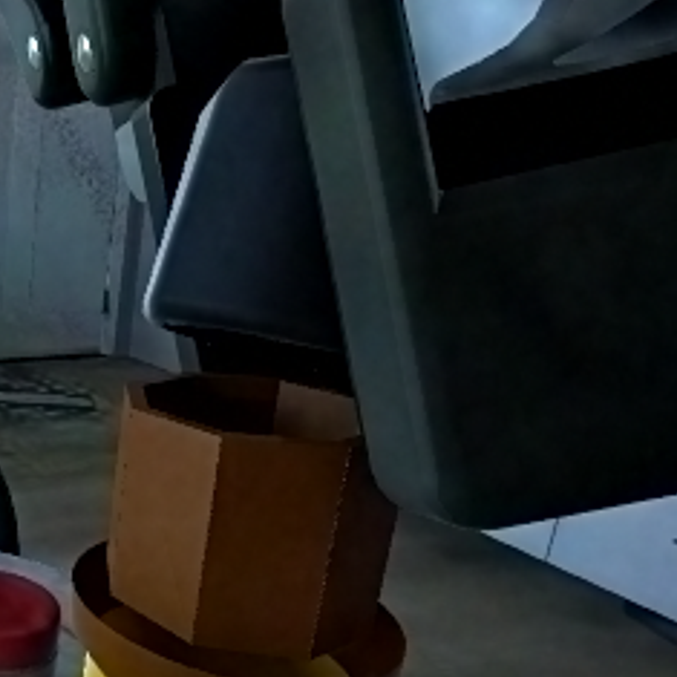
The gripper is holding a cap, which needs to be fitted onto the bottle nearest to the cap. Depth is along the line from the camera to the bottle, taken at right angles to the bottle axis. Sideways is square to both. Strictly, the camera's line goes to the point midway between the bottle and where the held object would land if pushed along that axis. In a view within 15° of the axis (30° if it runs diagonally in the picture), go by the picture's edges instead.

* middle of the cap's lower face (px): (301, 357)
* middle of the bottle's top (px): (256, 403)
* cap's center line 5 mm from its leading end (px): (320, 299)
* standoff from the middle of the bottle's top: 4.2 mm
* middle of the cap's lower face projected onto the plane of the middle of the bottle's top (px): (293, 405)
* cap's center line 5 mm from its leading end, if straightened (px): (311, 298)

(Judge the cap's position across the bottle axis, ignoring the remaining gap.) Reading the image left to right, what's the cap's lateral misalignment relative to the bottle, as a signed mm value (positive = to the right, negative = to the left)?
+2.7 mm

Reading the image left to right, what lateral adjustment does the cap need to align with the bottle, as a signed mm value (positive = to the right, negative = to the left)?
-2.7 mm

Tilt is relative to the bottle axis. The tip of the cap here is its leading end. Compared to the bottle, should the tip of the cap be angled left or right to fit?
Right.

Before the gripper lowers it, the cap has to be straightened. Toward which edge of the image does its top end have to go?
Left

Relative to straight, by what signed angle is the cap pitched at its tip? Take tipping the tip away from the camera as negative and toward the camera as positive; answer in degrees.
+16°
